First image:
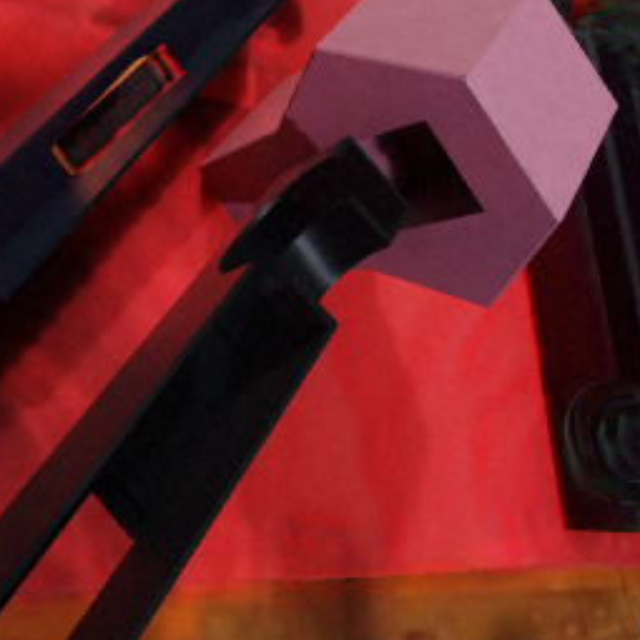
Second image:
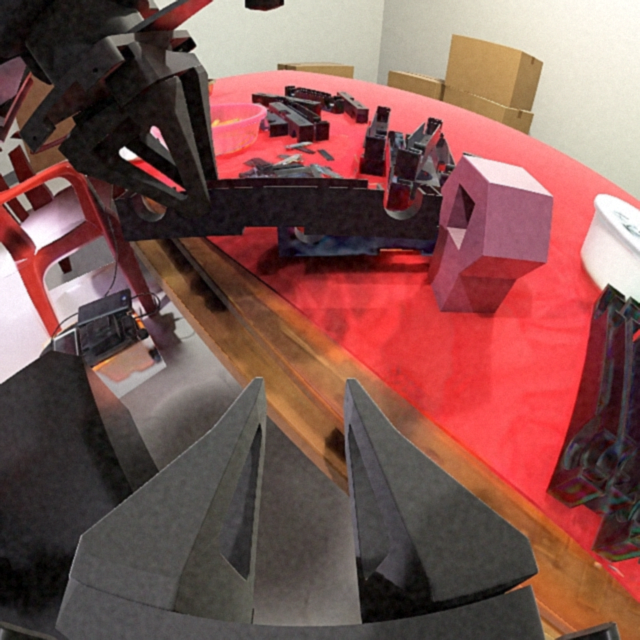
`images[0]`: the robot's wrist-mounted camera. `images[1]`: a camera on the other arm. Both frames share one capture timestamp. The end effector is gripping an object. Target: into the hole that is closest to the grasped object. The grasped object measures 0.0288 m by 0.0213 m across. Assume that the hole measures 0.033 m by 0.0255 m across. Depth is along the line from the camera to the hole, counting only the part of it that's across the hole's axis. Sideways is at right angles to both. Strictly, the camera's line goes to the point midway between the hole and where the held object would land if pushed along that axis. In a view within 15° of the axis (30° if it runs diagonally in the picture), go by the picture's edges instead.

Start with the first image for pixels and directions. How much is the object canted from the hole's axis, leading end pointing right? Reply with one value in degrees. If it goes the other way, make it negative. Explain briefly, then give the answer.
Leading end at [342, 192]
50 mm back along its center line: [221, 358]
If it were straight, that would be at [217, 354]
The difference has a component of 5.2 px right
At about 5.36 px/mm, that's 5.2 / 5.36 = 1.0 mm
Its tail end leans asin(1.0 / 50) = 1° that way, so its leading end points left
So: -1
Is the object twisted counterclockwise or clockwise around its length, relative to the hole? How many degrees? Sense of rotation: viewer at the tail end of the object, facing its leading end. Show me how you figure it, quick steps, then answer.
Across its leading end, its midline runs from [312, 156] to [373, 227]
Matched to the hole, that would run from [316, 154] to [368, 229]
So it's rolled about 9° counterclockwise
So: counterclockwise, 9°
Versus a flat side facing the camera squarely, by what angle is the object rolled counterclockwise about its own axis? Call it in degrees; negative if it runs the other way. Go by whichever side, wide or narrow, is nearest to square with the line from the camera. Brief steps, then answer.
Across its leading end, its midline runs from [312, 156] to [373, 227]
Square to the camera, that would run from [305, 162] to [380, 222]
So it's rolled about 16° clockwise
So: -16
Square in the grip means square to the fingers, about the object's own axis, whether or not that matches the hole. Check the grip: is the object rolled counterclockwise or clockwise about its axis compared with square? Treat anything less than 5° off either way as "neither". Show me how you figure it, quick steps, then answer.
Across its leading end, its midline runs from [312, 156] to [373, 227]
Square in the fingers, that would run from [316, 154] to [368, 229]
So it's rolled about 9° counterclockwise
So: counterclockwise
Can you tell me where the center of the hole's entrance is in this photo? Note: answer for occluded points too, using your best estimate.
[402, 180]
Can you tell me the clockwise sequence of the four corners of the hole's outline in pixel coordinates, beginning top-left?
[326, 150], [424, 120], [485, 211], [382, 234]
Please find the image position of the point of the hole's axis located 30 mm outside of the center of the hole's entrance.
[341, 265]
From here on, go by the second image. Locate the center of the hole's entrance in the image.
[459, 216]
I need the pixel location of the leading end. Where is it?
[432, 212]
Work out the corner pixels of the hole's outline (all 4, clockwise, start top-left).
[459, 182], [475, 203], [458, 250], [446, 227]
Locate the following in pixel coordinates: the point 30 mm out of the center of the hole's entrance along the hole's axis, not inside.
[413, 211]
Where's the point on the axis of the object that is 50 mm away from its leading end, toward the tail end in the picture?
[352, 206]
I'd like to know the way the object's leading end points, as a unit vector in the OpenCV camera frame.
[1.00, 0.01, 0.05]
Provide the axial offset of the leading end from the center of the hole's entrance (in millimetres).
14.3 mm
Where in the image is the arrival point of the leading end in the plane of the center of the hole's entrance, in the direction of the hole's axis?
[453, 214]
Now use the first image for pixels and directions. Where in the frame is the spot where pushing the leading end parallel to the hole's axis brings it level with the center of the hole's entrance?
[371, 154]
